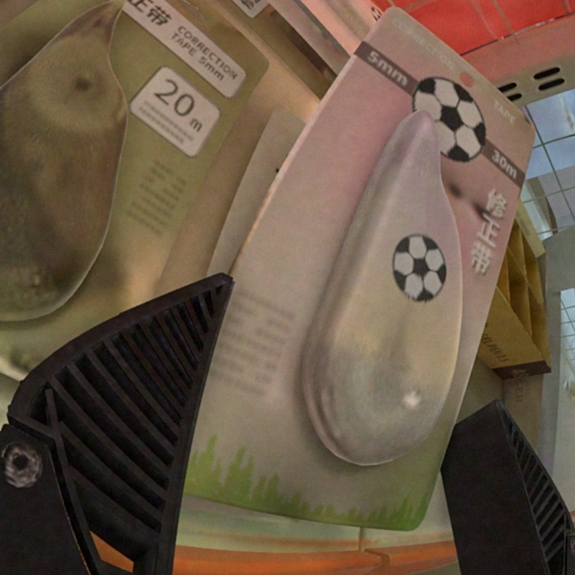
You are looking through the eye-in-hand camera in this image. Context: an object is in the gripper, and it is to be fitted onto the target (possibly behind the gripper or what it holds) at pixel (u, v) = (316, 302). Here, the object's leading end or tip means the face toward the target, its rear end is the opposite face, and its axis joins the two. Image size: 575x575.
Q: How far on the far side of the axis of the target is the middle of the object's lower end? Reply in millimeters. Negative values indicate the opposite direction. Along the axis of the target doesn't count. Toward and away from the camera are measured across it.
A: -11.8

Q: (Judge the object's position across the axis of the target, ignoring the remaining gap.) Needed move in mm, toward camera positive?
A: -11.8 mm

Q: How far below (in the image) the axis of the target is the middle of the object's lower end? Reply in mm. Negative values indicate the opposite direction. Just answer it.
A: -11.3

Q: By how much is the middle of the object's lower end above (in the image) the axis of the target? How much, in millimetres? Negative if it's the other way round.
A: +11.3

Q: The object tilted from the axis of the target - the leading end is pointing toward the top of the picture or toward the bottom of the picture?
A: Up

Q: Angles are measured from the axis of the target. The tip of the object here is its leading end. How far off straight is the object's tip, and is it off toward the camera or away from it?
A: 25°, away from the camera

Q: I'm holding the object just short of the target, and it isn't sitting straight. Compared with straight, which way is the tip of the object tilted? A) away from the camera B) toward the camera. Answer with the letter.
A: A
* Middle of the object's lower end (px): [402, 239]
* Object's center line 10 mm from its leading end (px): [424, 233]
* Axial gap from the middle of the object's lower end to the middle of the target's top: 49.8 mm
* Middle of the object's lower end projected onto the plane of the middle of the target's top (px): [286, 280]
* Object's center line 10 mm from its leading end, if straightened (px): [433, 229]
